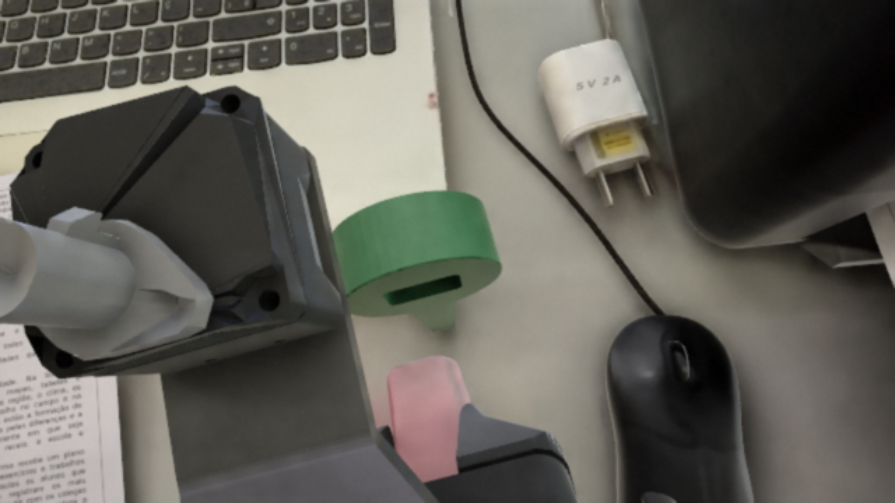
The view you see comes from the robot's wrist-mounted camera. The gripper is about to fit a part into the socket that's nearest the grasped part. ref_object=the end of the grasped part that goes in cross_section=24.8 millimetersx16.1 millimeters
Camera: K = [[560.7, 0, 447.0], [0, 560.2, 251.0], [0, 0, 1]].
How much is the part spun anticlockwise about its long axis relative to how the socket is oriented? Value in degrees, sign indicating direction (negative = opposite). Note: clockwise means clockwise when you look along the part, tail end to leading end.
9.2
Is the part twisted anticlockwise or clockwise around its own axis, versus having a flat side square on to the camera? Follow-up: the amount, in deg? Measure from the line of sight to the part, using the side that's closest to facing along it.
15.0 deg anticlockwise
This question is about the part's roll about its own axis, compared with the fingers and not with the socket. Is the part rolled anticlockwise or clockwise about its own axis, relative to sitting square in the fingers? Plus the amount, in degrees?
6.3 deg anticlockwise
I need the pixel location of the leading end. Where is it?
(420, 361)
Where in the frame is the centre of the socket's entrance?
(423, 290)
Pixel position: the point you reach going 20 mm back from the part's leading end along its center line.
(434, 421)
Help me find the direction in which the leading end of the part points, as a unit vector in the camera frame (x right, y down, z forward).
[-0.24, -0.92, 0.31]
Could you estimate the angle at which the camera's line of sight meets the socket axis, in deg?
74.2
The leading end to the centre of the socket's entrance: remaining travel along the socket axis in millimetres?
24.2 mm
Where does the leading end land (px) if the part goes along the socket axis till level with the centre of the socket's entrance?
(404, 294)
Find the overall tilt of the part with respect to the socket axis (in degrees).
0.8
